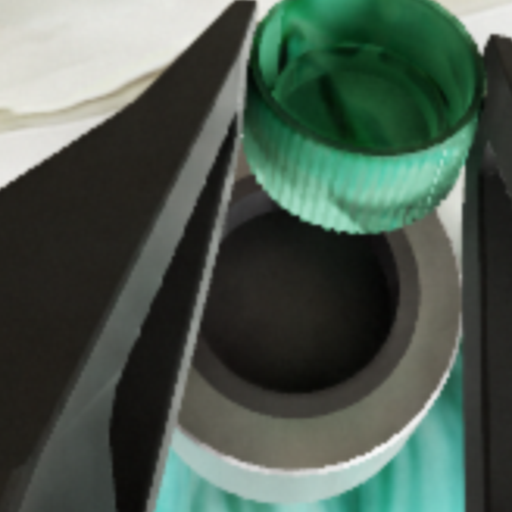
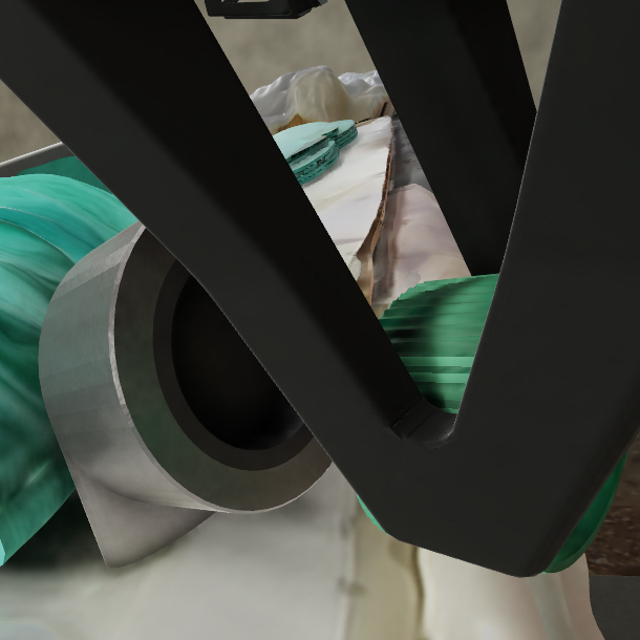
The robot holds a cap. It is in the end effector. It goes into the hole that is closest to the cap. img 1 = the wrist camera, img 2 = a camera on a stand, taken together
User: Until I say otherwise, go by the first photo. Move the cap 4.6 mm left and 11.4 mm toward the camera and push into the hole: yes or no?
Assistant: No. Tilt the cap's tail end 9° toward the camera, pivoting on its leading end. Then make that move, and push it straight in.
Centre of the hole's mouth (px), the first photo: (296, 281)
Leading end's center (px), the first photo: (352, 138)
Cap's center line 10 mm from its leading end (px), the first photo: (361, 93)
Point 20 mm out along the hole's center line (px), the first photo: (303, 231)
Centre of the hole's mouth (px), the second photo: (253, 350)
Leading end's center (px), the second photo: (419, 412)
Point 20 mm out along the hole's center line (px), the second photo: (356, 326)
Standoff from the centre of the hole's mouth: 28.3 mm
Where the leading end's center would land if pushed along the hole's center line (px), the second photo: (258, 424)
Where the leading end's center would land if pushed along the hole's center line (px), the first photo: (335, 219)
